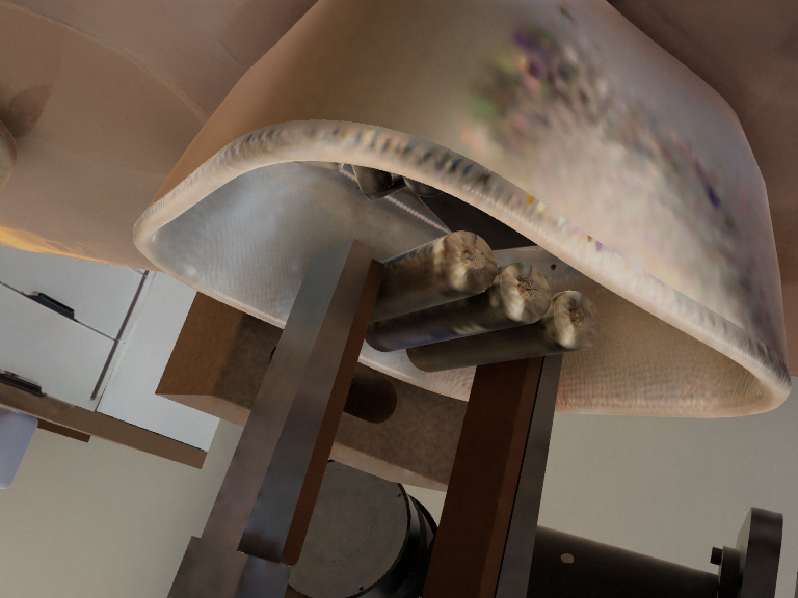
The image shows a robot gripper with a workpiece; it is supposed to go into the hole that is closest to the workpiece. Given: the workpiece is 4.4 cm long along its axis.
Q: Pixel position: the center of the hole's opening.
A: (336, 382)
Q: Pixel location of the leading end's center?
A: (381, 328)
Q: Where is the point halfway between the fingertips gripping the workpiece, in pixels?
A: (438, 308)
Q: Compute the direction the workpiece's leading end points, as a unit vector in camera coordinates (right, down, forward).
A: [-0.51, 0.16, 0.84]
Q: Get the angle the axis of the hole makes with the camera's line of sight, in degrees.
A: 27
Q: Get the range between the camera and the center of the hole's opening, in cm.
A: 16.6 cm
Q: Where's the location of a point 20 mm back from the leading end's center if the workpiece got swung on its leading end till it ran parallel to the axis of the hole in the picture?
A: (440, 321)
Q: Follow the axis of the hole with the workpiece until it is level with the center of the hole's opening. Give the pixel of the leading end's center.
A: (327, 335)
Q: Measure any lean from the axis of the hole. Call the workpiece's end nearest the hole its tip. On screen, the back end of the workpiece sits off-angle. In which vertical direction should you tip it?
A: Down
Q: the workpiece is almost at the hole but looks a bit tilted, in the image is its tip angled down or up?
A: its tip is angled down.
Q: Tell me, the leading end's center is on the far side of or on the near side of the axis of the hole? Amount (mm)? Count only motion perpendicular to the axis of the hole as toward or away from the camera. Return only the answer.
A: 1.3 mm to the near side
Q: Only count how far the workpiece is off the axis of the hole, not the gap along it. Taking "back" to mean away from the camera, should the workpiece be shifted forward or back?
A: back
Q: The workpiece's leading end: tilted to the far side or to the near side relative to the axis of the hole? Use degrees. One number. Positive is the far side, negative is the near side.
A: 1
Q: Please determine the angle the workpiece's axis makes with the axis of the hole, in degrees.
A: 4
